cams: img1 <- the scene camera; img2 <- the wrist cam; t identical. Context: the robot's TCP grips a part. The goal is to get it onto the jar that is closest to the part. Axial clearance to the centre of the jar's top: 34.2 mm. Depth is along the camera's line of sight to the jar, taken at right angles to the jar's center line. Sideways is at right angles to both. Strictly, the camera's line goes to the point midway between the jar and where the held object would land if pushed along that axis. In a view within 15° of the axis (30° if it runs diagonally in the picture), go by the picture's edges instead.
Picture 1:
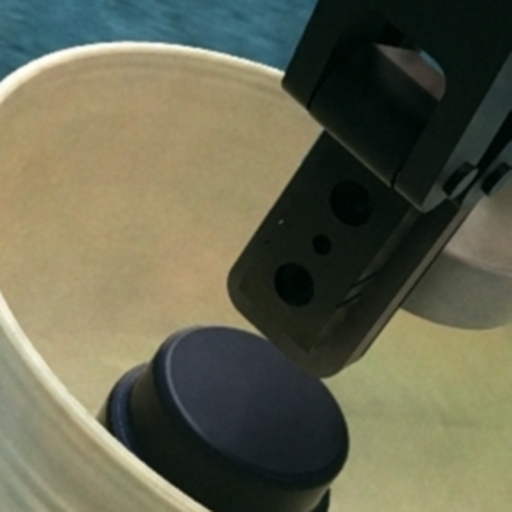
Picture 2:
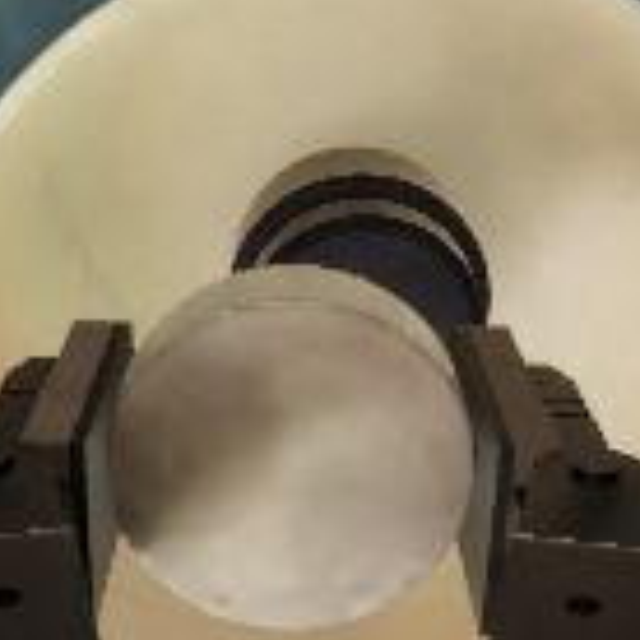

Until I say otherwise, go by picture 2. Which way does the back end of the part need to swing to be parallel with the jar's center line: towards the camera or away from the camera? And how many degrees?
1° away
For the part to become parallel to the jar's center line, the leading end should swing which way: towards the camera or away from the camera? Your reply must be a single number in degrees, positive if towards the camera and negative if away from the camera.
1
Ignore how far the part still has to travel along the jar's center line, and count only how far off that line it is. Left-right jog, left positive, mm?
-10 mm
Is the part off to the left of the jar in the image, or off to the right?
It's off to the left.
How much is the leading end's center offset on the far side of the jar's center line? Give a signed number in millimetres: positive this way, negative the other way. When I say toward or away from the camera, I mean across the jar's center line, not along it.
-3
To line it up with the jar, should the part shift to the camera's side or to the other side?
the other side
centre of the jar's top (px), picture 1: [257, 398]
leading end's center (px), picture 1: [411, 234]
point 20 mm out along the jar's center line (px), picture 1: [318, 310]
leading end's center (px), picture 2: [290, 427]
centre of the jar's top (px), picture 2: [364, 335]
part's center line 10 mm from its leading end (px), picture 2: [290, 467]
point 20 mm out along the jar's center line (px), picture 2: [374, 395]
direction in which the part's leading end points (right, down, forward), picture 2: [0.06, -0.27, 0.96]
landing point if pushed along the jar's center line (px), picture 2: [289, 319]
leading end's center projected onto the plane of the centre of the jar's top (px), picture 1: [302, 386]
